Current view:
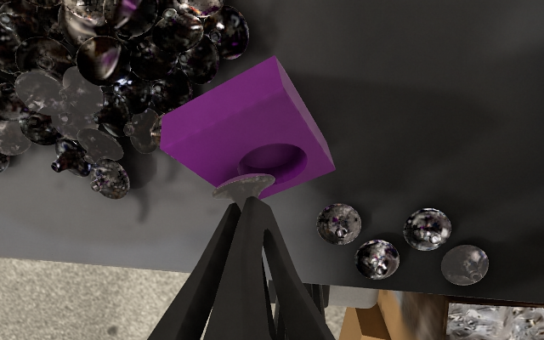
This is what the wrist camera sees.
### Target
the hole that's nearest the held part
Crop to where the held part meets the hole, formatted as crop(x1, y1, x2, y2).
crop(160, 80, 370, 290)
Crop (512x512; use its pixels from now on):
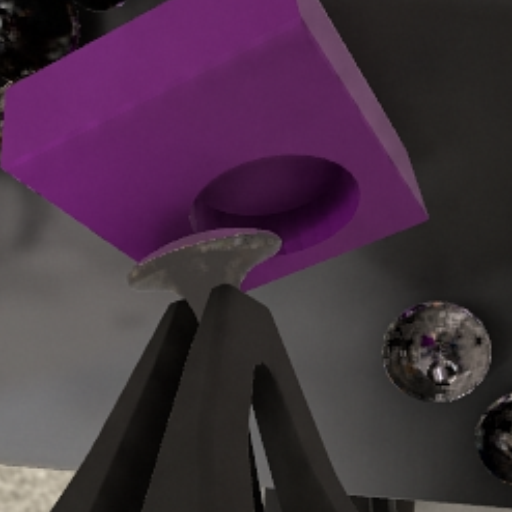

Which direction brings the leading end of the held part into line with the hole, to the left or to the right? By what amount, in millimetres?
15.6 mm right

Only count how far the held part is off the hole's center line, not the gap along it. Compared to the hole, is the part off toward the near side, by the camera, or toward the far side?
Toward the near side, 1.5 mm.

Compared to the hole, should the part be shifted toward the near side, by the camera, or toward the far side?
Toward the far side, 1.5 mm.

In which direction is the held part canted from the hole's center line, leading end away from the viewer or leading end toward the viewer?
Toward
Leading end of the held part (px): [198, 237]
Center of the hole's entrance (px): [275, 210]
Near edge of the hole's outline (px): [271, 155]
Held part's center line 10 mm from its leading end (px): [211, 287]
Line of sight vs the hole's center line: 55°
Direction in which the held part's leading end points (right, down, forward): [-0.27, -0.94, 0.22]
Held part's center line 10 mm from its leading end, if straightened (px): [204, 281]
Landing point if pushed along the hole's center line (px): [196, 218]
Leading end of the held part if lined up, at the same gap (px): [279, 228]
